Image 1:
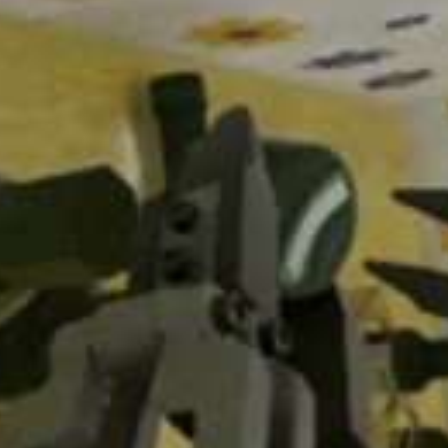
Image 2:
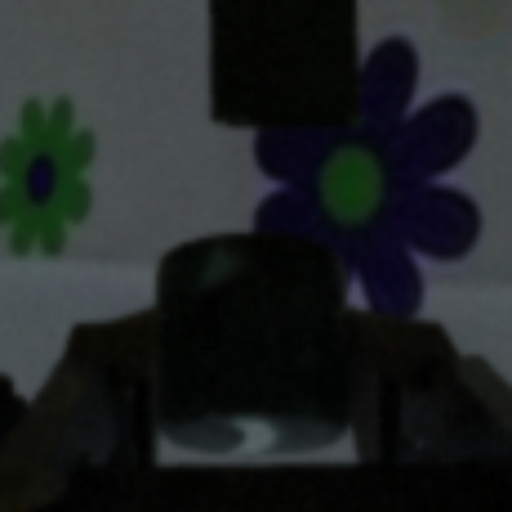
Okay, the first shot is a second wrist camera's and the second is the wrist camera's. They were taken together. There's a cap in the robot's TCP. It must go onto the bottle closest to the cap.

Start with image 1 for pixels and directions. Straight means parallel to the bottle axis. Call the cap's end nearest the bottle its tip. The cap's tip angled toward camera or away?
away

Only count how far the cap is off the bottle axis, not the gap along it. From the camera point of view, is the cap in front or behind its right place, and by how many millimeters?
Behind, 9 mm

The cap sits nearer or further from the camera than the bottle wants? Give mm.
Further, 9 mm.

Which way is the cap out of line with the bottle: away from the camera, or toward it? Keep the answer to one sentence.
It is out of line away from the camera.

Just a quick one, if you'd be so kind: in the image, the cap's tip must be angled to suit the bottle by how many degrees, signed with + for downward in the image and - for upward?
+14.1°
